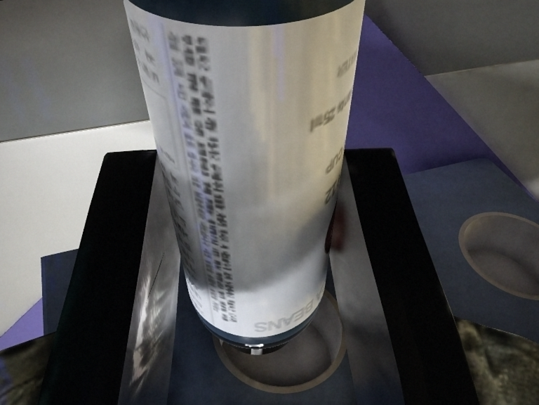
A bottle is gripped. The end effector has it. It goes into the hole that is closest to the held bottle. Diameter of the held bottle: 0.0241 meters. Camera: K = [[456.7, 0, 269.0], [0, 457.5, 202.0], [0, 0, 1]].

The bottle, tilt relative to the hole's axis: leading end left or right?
Right
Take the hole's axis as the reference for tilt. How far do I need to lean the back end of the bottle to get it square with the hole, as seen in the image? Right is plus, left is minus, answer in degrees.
3.5°
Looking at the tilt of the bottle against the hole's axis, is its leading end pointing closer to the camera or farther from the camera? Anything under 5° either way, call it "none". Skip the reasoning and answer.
none
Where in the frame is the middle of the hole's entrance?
x=280, y=325
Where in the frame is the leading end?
x=258, y=316
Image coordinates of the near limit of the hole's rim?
x=274, y=386
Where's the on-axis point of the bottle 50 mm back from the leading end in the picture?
x=249, y=94
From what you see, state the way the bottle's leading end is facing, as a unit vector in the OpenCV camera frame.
[0.00, 0.71, 0.71]
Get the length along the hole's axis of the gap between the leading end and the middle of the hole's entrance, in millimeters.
3 mm
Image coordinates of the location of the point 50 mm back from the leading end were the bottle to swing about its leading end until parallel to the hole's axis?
x=276, y=91
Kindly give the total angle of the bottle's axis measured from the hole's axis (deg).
3.7°
